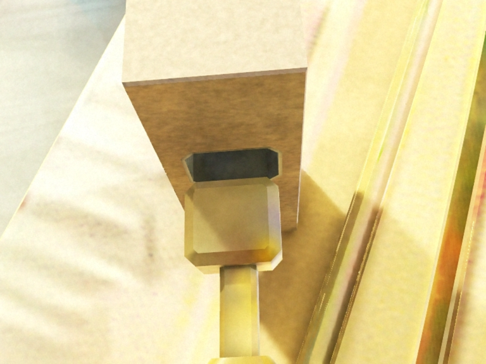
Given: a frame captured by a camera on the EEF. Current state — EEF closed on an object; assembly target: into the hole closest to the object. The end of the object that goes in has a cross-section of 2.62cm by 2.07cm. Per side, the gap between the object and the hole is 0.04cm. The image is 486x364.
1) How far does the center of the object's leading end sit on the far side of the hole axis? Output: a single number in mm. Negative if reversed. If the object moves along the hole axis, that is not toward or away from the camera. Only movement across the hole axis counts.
-3
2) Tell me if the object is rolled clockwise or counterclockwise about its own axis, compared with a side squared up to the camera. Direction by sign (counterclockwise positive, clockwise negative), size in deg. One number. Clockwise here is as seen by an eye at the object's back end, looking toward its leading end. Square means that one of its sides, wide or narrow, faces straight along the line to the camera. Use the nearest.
5
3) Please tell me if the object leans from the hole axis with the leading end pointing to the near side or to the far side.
near side
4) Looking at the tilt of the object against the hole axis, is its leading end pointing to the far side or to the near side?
near side
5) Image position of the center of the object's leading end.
(233, 187)
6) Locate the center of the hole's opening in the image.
(233, 167)
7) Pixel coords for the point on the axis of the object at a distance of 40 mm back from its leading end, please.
(239, 331)
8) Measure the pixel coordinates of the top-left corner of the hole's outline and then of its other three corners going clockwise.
(182, 154), (278, 147), (278, 179), (194, 185)
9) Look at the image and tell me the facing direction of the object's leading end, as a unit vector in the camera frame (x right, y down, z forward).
[-0.05, -0.95, 0.31]
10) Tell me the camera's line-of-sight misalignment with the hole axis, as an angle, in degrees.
64 deg
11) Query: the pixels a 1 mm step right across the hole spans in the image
3.3
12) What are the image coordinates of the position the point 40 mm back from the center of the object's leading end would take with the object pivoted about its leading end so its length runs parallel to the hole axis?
(239, 329)
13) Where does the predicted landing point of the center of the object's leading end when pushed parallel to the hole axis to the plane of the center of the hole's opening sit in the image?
(232, 163)
